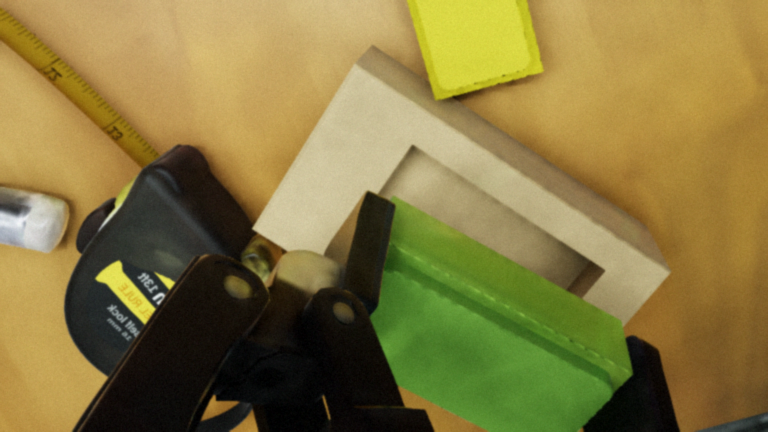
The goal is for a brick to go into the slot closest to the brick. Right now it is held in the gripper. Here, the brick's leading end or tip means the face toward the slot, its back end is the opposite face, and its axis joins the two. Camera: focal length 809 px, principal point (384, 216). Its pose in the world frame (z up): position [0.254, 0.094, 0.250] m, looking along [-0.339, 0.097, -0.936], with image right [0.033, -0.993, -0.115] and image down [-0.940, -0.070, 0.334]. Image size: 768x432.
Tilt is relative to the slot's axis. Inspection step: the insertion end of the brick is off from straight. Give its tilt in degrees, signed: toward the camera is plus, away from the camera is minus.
11°
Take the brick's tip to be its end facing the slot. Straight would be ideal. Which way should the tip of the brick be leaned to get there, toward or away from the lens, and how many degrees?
Away from the lens, 11°
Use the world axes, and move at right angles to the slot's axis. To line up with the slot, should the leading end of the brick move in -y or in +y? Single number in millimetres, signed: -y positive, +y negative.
0.3
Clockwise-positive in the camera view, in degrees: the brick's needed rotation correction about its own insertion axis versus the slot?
2°
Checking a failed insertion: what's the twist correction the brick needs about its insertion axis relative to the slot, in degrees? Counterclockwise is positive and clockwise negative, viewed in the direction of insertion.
-2°
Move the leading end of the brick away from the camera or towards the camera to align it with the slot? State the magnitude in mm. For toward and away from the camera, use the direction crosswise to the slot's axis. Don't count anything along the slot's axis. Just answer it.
0.2 mm towards
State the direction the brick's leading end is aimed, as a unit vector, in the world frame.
[0.18, 0.01, -0.98]
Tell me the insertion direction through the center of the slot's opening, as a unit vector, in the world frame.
[0.00, 0.00, -1.00]
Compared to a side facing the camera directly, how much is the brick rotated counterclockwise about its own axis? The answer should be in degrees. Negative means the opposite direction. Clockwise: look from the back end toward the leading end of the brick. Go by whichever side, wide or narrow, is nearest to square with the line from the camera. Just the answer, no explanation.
-32
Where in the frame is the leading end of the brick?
(473, 304)
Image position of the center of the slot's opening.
(476, 252)
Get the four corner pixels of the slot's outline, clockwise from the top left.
(411, 143), (605, 270), (536, 353), (349, 234)
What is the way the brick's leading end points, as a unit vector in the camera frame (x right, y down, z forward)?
[0.11, -0.50, 0.86]
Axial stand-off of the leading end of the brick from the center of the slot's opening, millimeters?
33.3 mm
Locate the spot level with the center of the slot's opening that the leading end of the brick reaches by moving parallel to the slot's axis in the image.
(474, 253)
